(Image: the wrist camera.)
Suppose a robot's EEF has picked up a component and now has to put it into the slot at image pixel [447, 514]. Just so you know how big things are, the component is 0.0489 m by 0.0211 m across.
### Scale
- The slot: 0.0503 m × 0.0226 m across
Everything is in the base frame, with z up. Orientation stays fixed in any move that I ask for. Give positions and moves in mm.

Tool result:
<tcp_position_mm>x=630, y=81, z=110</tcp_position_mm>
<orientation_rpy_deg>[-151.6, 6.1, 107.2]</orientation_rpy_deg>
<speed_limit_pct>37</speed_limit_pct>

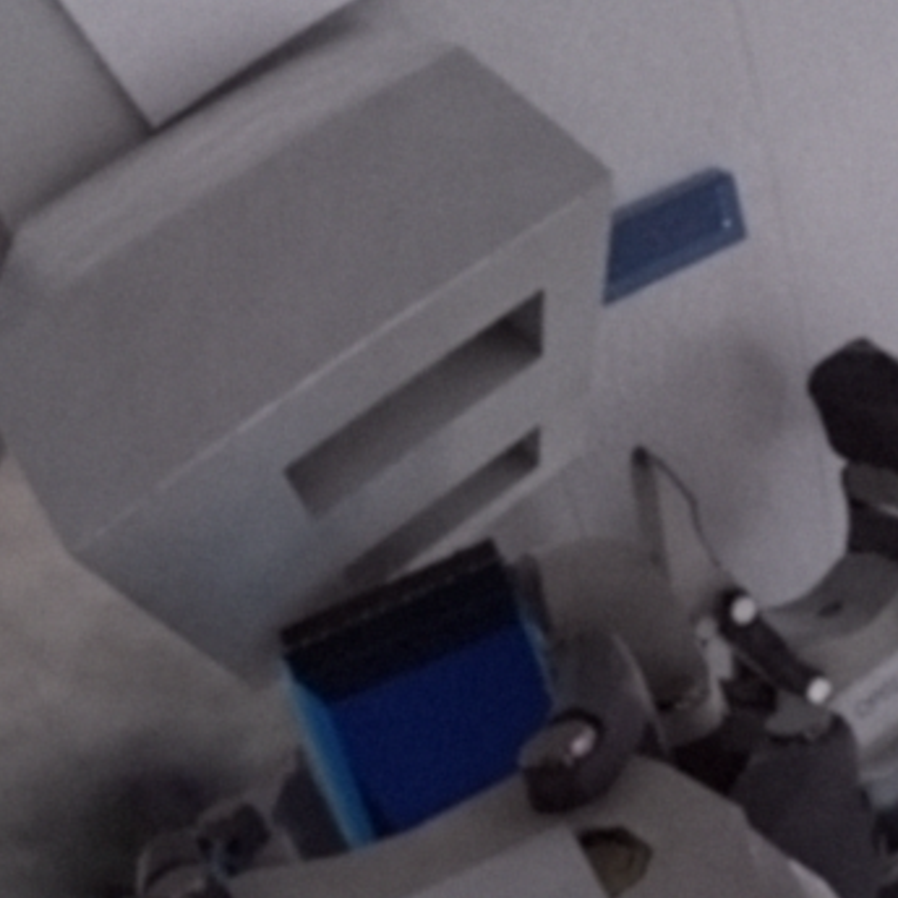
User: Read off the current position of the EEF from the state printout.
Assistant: x=630, y=81, z=110
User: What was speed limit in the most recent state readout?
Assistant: 37%
